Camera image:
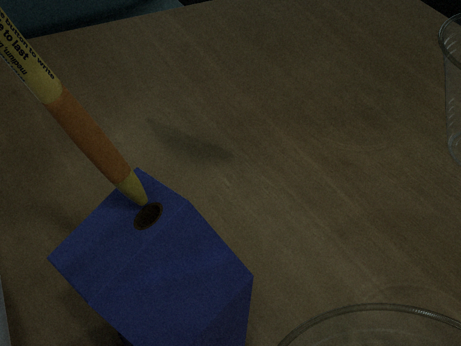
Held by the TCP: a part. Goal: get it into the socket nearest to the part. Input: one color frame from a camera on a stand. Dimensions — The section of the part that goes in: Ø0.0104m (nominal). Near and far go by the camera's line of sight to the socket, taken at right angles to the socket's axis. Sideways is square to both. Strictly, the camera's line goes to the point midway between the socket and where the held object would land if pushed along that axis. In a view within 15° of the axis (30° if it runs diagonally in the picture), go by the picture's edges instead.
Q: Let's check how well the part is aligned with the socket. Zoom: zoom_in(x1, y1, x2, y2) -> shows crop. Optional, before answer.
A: zoom_in(90, 130, 200, 240)
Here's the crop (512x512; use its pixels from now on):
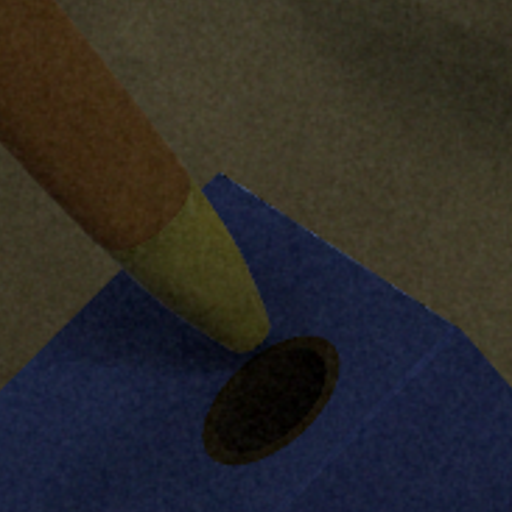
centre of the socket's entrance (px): [270, 399]
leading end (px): [251, 336]
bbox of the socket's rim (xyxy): [215, 348, 325, 452]
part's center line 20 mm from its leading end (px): [116, 177]
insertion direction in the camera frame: [0.51, 0.65, 0.56]
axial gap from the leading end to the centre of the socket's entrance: 2.1 mm
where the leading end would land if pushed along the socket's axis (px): [266, 351]
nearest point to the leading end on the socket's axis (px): [256, 384]
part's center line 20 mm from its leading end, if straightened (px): [109, 181]

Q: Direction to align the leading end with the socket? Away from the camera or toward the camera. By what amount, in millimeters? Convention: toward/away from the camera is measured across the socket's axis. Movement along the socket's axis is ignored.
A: 6.0 mm toward

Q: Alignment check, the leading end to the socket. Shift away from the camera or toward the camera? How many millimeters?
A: 6.0 mm toward

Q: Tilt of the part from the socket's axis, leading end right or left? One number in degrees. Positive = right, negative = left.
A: -2

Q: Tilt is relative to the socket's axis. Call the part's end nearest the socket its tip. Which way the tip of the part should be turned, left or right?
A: It should be turned to the right.
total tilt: 2 degrees
